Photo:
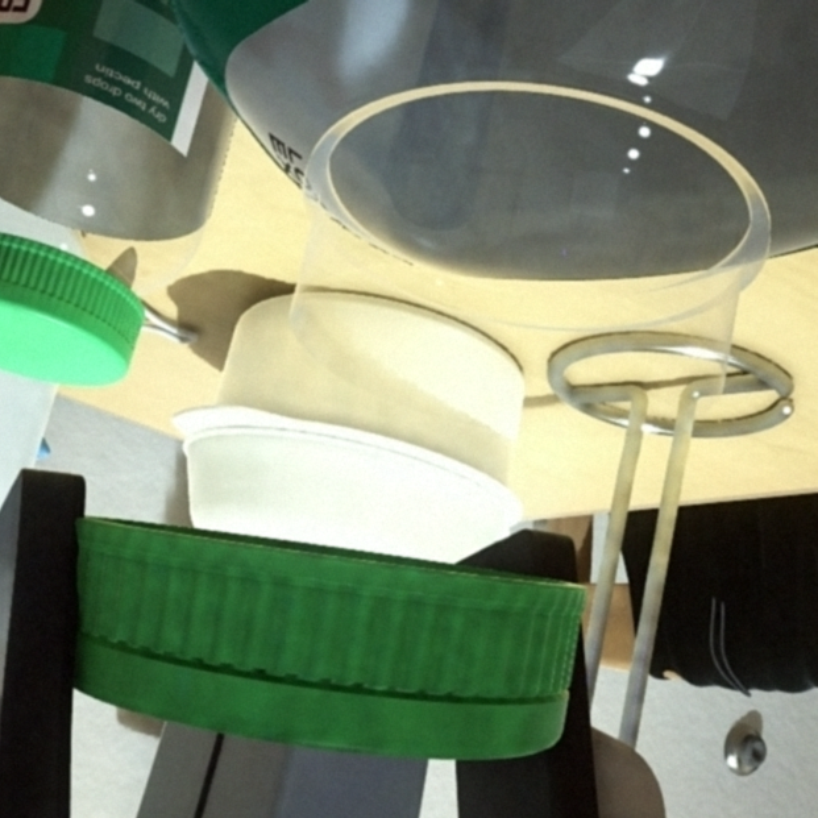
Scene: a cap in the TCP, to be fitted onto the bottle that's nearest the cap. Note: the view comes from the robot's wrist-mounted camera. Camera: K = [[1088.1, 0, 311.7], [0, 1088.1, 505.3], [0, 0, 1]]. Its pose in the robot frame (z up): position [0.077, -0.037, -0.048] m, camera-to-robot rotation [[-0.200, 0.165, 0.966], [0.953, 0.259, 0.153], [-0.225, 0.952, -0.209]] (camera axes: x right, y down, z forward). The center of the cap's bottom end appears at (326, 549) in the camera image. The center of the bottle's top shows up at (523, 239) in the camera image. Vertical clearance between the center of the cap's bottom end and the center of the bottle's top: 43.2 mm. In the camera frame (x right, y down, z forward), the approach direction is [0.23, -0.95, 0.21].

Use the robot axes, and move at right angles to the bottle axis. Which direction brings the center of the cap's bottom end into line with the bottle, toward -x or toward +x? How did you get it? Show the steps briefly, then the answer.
Move to the right ≈ 15.0 mm, along [-0.24, 0.97, 0.00]
Move away from the viewer ≈ 0.3 mm, along [0.97, 0.24, 0.00]
x: 15.0 × -0.24 + 0.3 × 0.97 = -3.3 mm
=> -x

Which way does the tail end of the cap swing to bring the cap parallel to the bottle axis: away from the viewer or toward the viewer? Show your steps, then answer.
If it were straight, the cap would be seen about 80° from end-on
It's seen about 91° from end-on
Its tail end leans 91 - 80 = 11° away from the viewer, so its leading end points toward the viewer
=> Toward

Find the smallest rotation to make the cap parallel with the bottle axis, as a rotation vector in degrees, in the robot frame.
[7, -10, 0]

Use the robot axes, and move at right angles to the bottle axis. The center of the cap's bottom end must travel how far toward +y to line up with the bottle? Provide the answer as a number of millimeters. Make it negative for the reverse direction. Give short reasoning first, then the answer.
Move to the right ≈ 15.0 mm, along [-0.24, 0.97, 0.00]
Move away from the viewer ≈ 0.3 mm, along [0.97, 0.24, 0.00]
y: 15.0 × 0.97 + 0.3 × 0.24 = 14.6 mm
=> 14.6

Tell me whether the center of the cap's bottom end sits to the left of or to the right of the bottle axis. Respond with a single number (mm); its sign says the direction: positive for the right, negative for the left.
-15.0

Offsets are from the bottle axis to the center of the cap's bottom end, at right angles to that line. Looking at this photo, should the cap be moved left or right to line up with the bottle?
It should be moved right.

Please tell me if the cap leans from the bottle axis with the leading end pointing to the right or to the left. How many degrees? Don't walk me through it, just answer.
5° left

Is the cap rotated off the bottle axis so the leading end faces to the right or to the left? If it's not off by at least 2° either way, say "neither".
Left

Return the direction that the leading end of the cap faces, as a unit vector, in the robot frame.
[-0.17, -0.12, -0.98]

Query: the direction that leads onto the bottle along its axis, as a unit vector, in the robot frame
[0.00, 0.00, -1.00]
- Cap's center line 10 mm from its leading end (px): (314, 635)
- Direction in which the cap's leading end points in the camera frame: [0.14, -0.99, 0.02]
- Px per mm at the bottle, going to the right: 8.2
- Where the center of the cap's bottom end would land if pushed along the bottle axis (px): (404, 215)
